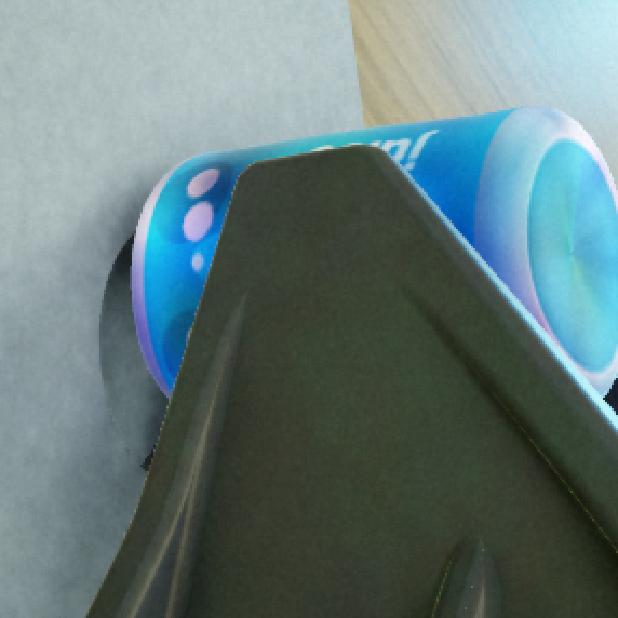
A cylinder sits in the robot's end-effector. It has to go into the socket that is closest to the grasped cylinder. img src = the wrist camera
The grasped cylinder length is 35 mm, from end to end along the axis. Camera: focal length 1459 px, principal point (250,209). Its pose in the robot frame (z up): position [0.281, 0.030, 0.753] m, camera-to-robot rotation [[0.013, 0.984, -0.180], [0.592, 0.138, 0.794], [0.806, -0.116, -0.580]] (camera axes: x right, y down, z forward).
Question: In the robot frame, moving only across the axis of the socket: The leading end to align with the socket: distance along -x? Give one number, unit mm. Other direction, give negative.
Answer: -4.6
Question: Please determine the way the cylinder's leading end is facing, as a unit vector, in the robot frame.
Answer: [-0.02, 0.00, -1.00]
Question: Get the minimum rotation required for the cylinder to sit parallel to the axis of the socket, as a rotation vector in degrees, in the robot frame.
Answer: [0, -1, 0]
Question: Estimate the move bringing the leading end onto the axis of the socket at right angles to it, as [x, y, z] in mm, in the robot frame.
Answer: [4.6, 3.0, 0.0]
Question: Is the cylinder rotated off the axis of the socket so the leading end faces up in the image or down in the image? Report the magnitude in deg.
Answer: Up, 1°
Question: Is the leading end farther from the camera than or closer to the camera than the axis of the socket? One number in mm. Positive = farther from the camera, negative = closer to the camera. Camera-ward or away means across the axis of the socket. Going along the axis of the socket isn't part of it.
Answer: -2.4
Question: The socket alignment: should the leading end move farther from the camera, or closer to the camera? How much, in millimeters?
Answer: Farther, 2.4 mm
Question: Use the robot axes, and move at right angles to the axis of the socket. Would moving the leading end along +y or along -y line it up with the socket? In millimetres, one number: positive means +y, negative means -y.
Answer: 3.0
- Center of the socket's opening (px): (188,349)
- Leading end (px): (195,289)
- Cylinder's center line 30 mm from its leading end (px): (520,263)
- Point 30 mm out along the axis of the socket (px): (501,325)
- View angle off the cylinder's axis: 52°
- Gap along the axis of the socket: 3.3 mm
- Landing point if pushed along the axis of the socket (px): (166,293)
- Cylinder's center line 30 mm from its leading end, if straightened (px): (520,255)
